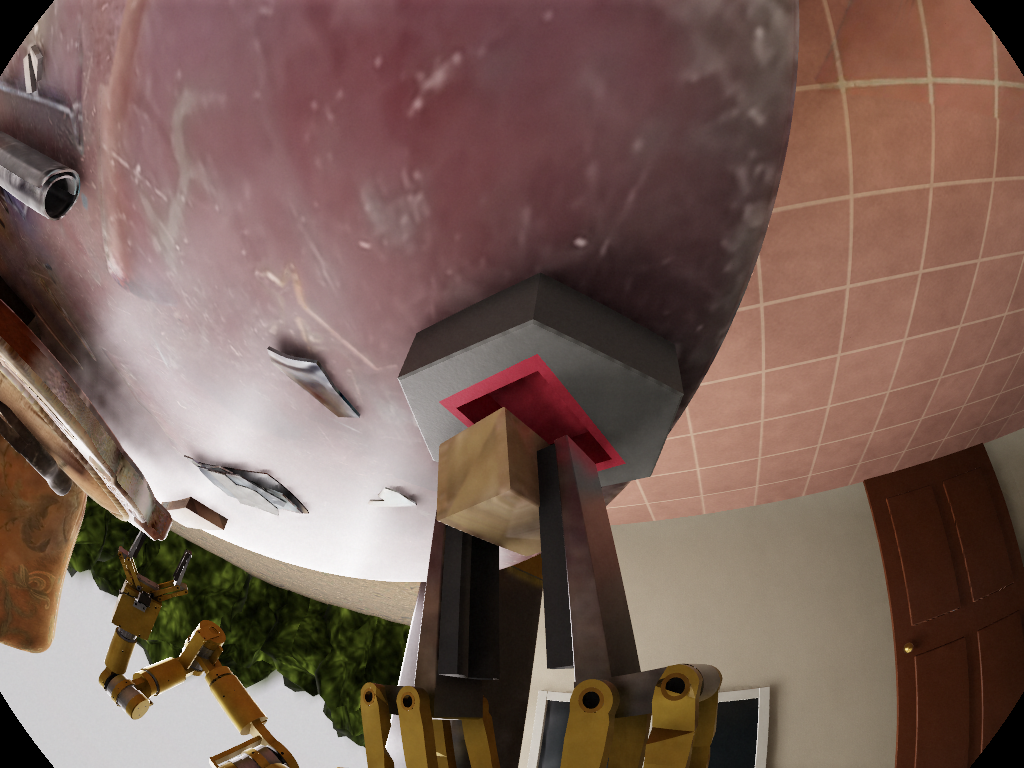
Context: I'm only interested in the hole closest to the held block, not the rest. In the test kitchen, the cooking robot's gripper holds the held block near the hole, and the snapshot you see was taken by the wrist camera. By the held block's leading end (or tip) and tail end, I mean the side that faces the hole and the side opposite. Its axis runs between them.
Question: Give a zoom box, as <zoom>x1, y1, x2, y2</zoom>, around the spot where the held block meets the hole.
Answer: <zoom>330, 250, 690, 610</zoom>
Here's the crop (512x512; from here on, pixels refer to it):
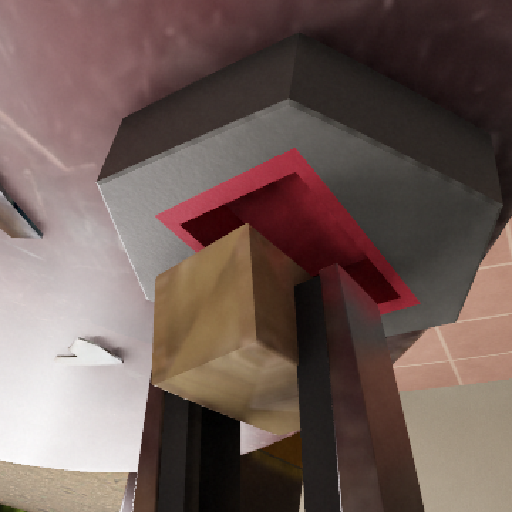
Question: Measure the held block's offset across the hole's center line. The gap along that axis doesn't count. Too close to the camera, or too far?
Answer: Too far.
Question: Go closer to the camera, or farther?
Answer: Closer.
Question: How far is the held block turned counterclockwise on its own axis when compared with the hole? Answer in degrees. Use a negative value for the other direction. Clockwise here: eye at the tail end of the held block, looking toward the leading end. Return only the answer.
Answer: 0
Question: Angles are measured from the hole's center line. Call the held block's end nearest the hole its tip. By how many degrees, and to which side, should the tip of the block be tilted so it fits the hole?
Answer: 11° to the right
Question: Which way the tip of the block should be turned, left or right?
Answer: It should be turned to the right.
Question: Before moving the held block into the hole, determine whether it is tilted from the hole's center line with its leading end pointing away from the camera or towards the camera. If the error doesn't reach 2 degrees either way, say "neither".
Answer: neither
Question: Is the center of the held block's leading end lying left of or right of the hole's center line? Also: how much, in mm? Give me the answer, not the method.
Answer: 8 mm left
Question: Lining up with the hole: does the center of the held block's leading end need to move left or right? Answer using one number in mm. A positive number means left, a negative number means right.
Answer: -8
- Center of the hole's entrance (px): (296, 263)
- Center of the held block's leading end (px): (261, 295)
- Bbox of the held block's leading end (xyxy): [164, 221, 348, 346]
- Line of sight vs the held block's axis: 59 degrees
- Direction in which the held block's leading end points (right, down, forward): [-0.06, -0.75, 0.66]
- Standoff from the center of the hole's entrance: 8 mm
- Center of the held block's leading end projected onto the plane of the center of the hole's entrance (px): (265, 269)
